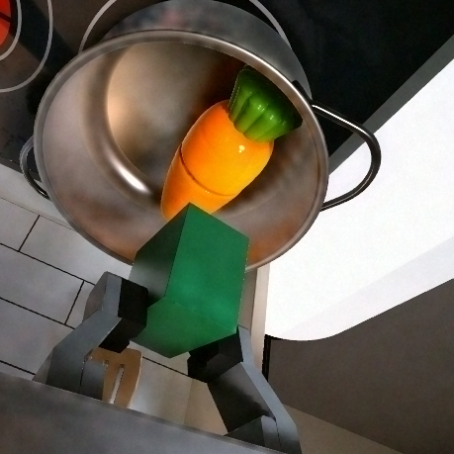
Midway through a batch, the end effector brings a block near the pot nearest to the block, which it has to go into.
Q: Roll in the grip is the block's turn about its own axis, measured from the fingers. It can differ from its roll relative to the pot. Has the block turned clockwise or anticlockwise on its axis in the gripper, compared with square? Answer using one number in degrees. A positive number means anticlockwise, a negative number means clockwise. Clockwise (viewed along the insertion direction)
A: -1
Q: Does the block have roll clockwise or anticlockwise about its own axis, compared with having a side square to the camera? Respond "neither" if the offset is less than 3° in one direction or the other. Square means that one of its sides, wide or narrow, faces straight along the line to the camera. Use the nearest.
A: clockwise
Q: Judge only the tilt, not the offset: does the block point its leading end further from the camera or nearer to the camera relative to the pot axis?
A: nearer
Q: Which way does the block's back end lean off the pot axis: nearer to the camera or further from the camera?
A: further
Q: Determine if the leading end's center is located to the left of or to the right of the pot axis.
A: right
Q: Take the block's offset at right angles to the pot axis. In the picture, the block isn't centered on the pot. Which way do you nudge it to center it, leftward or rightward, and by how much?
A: Leftward, 13 mm
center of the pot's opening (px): [169, 190]
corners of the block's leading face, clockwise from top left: [136, 251], [189, 201], [250, 238], [188, 279]
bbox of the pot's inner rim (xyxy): [39, 41, 319, 276]
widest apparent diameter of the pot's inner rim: 285 px
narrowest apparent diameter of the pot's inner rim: 228 px
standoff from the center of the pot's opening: 28 mm
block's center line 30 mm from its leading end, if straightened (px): [172, 311]
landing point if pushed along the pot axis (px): [200, 197]
